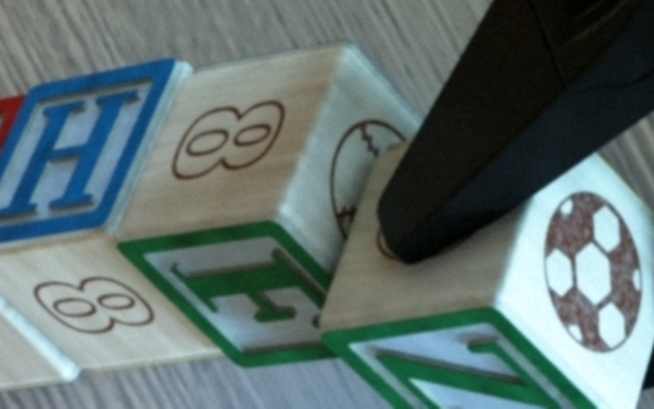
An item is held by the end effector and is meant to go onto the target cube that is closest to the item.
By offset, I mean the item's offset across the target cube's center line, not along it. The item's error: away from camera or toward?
Away from the camera.

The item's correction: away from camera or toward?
Toward the camera.

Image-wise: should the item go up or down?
Up

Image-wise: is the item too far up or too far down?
Too far down

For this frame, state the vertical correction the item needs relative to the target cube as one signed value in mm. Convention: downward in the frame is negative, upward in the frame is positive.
+15 mm
